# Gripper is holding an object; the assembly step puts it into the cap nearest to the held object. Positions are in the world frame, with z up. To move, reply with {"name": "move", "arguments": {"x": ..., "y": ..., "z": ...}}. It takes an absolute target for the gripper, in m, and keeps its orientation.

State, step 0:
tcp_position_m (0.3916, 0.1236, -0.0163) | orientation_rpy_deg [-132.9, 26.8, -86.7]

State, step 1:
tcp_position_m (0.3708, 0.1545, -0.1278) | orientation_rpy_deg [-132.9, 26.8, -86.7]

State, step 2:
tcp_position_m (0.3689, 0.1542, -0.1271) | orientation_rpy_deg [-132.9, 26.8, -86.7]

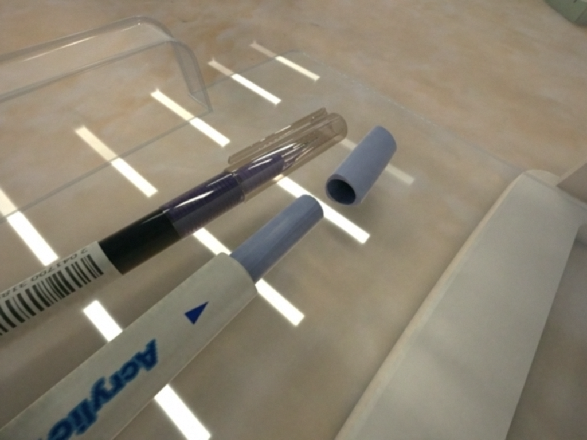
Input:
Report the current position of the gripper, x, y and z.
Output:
(0.3689, 0.1542, -0.1271)
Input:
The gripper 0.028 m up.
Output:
{"name": "move", "arguments": {"x": 0.3689, "y": 0.1542, "z": -0.0991}}
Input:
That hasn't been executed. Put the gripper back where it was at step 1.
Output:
{"name": "move", "arguments": {"x": 0.3708, "y": 0.1545, "z": -0.1278}}
